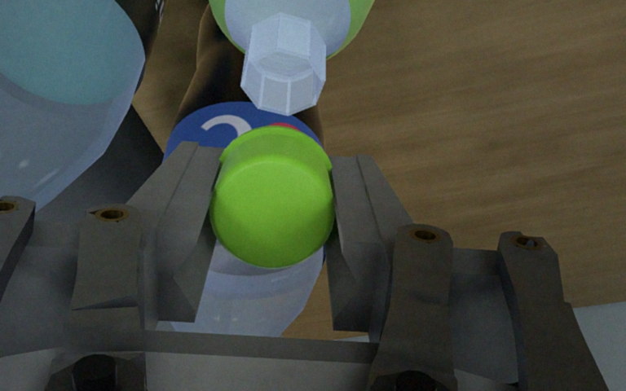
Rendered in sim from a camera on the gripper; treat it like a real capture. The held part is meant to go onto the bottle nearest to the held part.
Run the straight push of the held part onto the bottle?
Not yet. Swing the held part's rear end 28° away from the viewer, pivoting on its leading end. Shift the held part 2 mm toward the viewer. Then push it straight on.
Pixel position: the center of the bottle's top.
(282, 83)
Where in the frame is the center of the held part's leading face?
(274, 185)
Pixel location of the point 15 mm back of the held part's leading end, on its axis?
(273, 204)
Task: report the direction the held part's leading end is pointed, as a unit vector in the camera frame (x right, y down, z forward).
[-0.03, -0.34, 0.94]
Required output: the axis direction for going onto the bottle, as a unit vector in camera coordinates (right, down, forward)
[0.01, -0.74, 0.67]
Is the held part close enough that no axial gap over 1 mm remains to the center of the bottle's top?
No
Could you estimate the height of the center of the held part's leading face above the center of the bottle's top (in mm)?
42
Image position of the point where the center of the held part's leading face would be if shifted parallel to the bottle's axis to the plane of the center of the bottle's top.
(281, 87)
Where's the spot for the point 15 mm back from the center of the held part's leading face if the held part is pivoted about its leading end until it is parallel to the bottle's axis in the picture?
(271, 227)
